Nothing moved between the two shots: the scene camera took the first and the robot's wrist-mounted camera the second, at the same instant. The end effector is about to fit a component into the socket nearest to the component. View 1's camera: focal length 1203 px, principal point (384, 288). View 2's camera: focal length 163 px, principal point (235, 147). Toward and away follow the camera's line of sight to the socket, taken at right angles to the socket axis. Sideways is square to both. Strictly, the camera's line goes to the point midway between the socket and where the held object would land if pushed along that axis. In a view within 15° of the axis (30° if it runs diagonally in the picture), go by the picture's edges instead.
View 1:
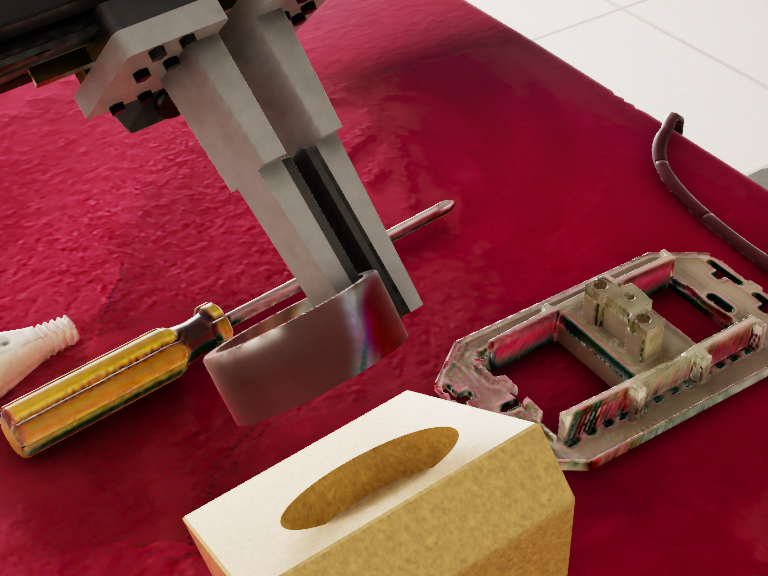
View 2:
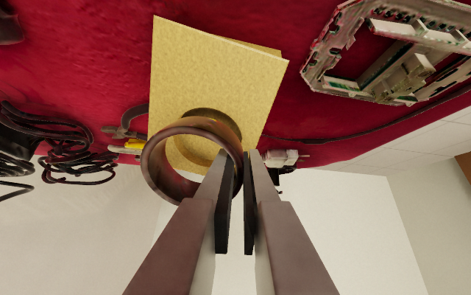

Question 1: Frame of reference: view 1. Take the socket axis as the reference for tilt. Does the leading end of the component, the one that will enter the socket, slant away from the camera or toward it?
toward
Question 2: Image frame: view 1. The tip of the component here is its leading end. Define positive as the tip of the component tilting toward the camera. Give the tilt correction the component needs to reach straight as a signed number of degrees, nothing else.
-3
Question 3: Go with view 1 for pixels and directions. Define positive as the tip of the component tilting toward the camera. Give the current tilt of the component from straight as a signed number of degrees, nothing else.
3
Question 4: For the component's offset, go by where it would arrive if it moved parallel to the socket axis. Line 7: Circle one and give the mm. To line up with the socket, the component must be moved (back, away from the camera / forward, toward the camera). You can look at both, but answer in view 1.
Forward, toward the camera, 2.7 mm
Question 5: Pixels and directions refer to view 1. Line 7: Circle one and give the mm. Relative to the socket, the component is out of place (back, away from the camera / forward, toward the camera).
Back, away from the camera, 2.7 mm
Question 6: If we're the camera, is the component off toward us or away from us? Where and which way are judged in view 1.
away from us
